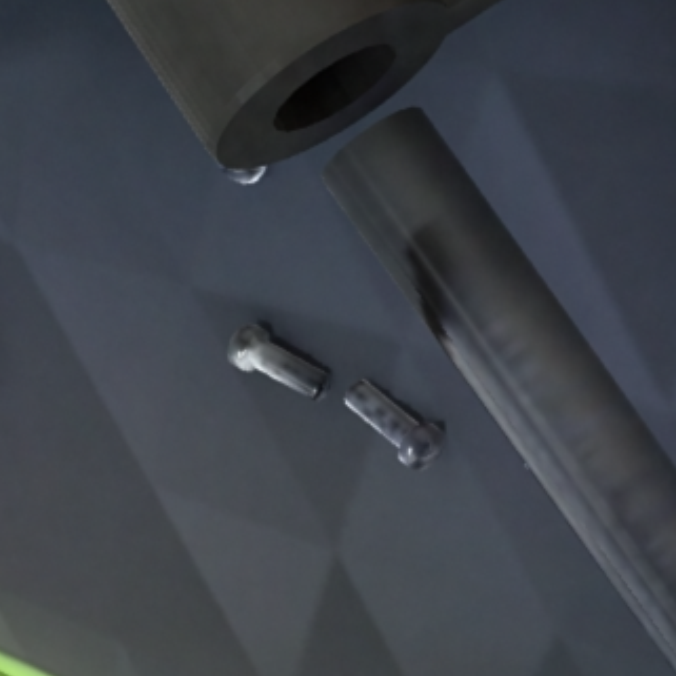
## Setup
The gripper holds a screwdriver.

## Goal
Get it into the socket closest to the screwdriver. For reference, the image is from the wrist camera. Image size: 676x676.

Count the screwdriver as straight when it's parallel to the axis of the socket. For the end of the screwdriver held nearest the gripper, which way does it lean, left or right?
right
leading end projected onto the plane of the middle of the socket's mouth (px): (348, 109)
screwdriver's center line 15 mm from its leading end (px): (522, 355)

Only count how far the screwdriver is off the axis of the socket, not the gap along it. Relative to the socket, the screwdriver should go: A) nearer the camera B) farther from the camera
A

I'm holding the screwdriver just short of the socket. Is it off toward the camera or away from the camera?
It's off away from the camera.
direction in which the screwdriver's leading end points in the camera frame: [-0.58, -0.81, -0.05]
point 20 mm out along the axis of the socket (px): (536, 390)

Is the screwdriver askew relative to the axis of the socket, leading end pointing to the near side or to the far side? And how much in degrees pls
near side, 0.5°
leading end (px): (371, 144)
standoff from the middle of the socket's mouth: 2.4 mm
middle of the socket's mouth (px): (335, 88)
